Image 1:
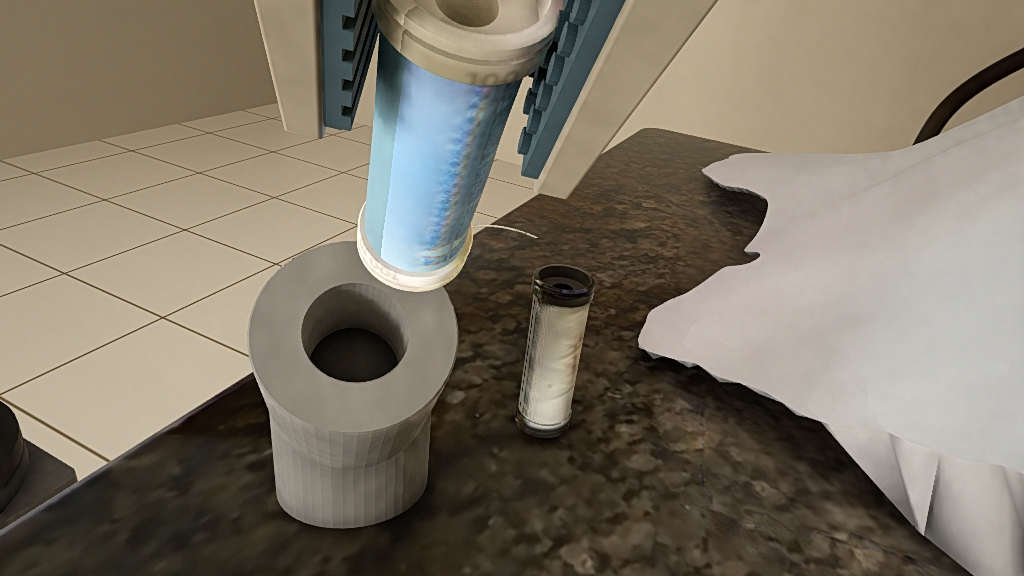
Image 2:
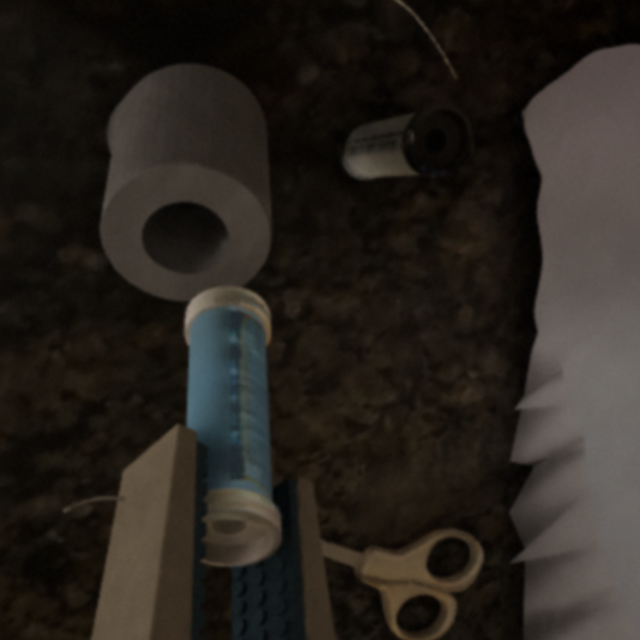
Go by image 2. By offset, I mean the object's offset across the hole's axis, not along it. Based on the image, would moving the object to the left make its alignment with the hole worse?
No
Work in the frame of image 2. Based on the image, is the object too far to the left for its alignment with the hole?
No
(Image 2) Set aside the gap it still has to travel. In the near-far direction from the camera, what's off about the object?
It's too near the camera.
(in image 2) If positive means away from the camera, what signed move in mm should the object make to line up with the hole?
+2.2 mm
